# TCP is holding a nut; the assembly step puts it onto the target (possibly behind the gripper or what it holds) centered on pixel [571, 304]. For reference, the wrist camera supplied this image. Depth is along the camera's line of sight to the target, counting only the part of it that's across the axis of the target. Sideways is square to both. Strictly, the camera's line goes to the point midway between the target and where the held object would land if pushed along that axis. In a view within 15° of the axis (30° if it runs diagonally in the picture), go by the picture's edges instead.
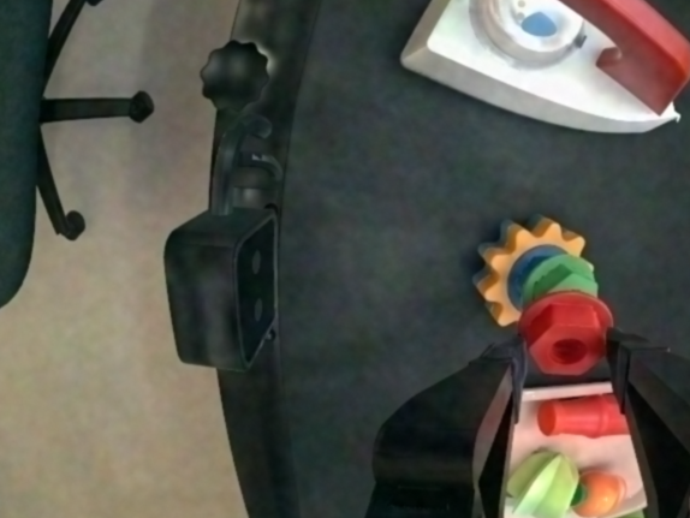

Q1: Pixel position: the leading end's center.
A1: (565, 326)
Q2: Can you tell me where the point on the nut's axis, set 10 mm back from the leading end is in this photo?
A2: (567, 346)
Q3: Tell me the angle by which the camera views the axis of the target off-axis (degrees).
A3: 39 deg
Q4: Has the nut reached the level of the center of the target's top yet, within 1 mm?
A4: no
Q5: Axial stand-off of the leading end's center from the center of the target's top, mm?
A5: 14.7 mm
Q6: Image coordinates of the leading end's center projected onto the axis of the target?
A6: (591, 320)
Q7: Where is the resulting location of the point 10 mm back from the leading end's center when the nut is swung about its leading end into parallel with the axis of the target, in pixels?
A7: (578, 340)
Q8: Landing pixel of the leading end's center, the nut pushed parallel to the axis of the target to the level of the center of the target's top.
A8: (547, 309)
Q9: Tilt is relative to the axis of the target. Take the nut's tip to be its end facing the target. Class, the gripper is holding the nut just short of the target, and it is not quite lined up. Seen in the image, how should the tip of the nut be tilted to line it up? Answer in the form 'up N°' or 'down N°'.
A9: down 26°
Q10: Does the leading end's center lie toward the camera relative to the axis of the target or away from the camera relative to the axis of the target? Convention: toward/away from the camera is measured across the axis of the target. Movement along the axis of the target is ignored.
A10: toward
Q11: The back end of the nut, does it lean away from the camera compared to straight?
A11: No
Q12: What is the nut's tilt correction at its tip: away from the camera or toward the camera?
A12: The tip needs 6° toward the camera.
